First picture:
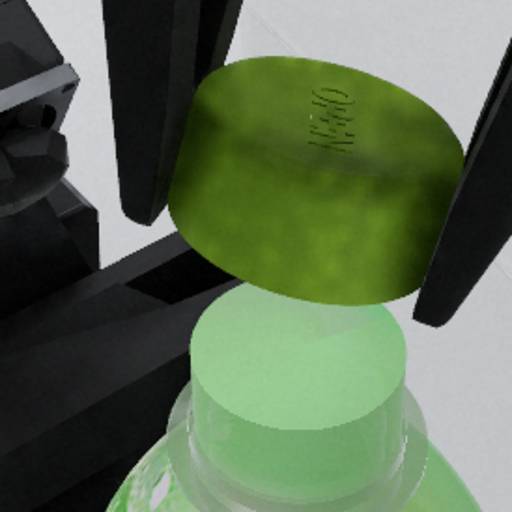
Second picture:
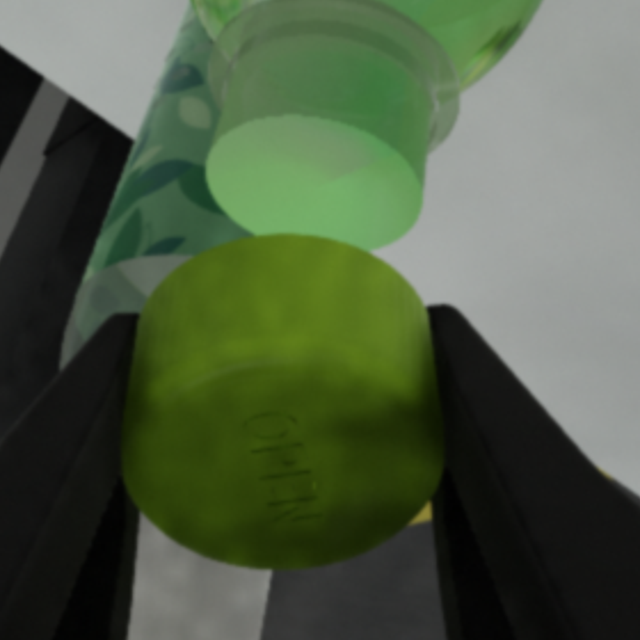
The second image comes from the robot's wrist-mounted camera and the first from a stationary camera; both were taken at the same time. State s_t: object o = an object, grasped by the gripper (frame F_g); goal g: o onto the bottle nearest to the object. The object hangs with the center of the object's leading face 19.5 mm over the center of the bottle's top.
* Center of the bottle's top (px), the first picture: x=298, y=346
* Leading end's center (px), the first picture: x=301, y=223
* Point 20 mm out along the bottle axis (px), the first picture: x=301, y=218
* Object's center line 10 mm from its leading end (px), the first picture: x=324, y=145
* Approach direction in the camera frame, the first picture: [0.02, 0.80, 0.60]
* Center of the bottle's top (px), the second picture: x=312, y=190
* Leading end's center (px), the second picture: x=284, y=349
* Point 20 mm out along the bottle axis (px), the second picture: x=281, y=351
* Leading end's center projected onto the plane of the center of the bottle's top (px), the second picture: x=314, y=192
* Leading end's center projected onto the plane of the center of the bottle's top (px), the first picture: x=298, y=349
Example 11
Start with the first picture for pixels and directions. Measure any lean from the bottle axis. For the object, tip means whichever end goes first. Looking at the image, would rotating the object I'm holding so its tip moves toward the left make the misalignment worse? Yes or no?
Yes
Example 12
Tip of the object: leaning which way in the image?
Left
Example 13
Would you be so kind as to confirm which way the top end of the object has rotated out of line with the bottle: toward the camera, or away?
Away
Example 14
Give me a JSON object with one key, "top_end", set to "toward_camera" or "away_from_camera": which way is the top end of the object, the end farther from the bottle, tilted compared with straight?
{"top_end": "away_from_camera"}
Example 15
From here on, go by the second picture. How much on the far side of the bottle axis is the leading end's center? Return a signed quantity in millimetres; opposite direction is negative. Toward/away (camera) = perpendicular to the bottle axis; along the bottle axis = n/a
0.3
